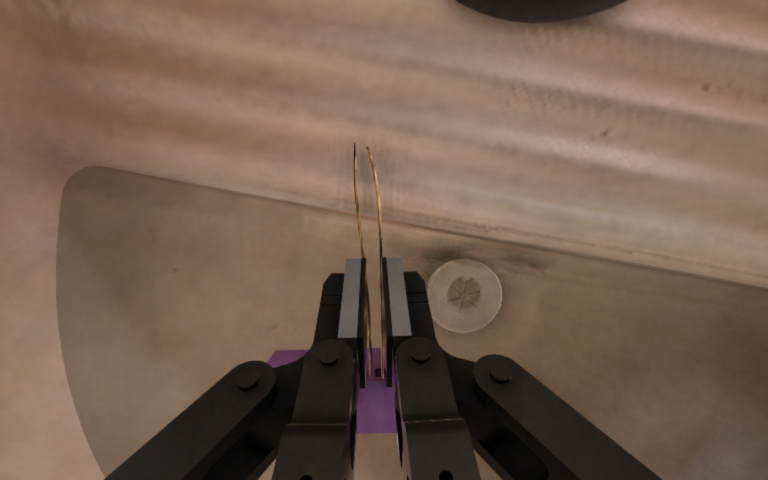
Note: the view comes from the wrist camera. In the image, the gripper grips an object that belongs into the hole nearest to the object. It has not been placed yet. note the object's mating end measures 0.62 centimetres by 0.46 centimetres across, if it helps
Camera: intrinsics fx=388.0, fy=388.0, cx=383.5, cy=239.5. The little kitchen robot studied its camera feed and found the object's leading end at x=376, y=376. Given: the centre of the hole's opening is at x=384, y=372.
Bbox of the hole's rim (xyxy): [374, 368, 395, 376]
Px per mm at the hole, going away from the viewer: 1.3
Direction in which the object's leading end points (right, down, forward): [0.05, 0.99, 0.13]
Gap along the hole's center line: 0.9 mm
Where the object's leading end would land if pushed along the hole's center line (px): x=376, y=378
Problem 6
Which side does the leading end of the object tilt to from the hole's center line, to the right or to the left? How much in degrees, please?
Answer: Right, 1 degree
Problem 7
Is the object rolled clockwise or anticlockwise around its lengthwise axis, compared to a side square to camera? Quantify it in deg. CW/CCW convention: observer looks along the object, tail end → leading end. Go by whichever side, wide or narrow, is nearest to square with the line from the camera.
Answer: Unclear from this view: somewhere between 19 degrees clockwise and 9 degrees anticlockwise. I'd look again from closer, or from another side.
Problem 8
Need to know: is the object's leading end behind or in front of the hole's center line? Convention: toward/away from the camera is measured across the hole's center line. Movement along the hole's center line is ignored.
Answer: In front
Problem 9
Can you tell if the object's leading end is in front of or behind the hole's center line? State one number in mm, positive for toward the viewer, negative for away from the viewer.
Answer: 4.5
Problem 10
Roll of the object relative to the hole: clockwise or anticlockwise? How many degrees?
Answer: Can't tell exactly from this view: probably between 9 degrees clockwise and 20 degrees anticlockwise. A closer look or another angle would help.
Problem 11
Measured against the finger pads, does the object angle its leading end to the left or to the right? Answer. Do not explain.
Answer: Right
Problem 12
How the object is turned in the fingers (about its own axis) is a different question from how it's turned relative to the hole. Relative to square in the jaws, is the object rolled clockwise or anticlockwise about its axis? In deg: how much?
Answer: Hard to tell from this view: somewhere between 23 degrees clockwise and 6 degrees anticlockwise. A closer look or another angle would help.
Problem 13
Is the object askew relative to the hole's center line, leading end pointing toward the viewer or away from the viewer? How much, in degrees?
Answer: Toward, 1 degree
